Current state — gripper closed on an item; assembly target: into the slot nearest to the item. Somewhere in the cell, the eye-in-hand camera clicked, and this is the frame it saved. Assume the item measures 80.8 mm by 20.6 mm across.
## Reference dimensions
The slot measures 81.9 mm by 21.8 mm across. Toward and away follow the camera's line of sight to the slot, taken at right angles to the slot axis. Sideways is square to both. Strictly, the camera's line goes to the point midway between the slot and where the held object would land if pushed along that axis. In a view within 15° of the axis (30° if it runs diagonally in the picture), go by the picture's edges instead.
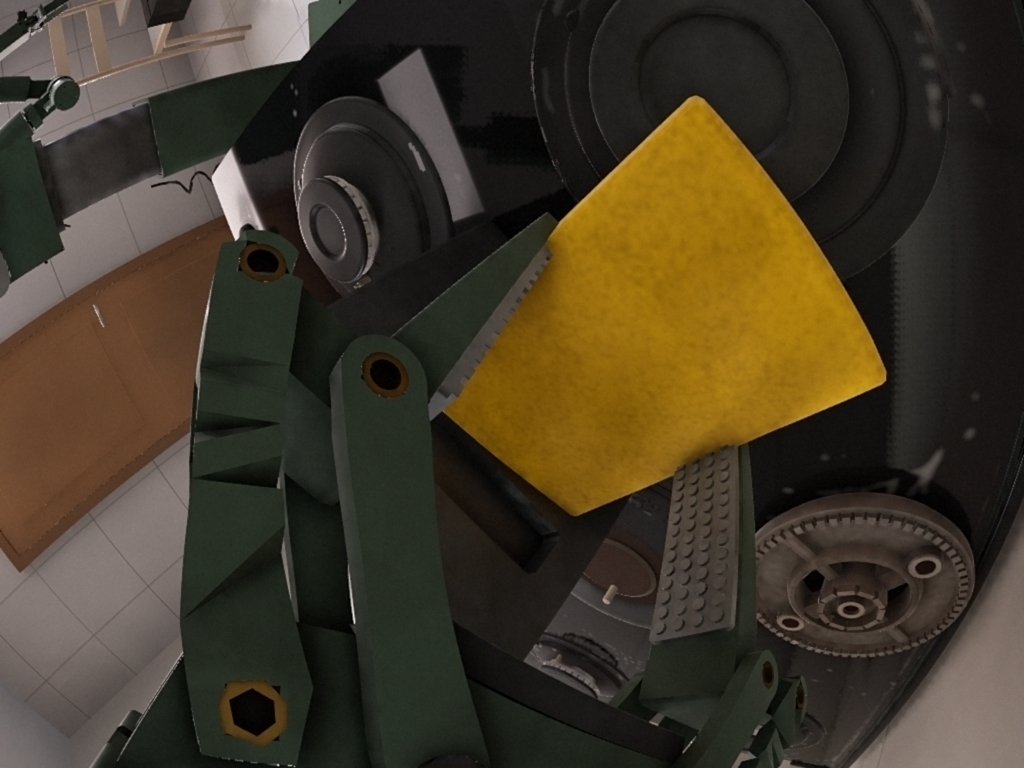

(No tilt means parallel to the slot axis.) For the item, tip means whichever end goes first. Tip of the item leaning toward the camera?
Yes
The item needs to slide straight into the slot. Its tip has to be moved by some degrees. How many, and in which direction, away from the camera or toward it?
8 degrees, away from the camera.
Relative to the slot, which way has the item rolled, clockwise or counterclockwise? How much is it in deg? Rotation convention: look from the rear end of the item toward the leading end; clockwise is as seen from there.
Counterclockwise, 12°
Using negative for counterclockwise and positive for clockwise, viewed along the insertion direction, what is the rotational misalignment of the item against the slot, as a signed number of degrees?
-12°
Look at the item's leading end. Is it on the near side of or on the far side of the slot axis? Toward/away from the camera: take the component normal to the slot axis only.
Far side
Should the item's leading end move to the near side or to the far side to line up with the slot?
Near side
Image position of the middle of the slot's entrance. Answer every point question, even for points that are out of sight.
(468, 475)
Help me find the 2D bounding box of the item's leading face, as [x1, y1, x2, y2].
[402, 345, 585, 520]
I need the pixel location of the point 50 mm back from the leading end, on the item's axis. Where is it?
(604, 372)
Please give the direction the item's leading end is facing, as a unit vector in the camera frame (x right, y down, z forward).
[-0.59, 0.44, 0.68]
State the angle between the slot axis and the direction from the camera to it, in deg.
29°
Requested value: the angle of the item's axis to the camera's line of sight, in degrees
43°
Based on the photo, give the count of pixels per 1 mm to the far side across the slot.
2.6
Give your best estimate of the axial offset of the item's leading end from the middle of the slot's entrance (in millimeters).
4.0 mm
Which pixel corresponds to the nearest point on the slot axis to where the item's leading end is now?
(473, 472)
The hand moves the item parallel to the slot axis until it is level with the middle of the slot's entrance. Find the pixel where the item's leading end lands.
(497, 439)
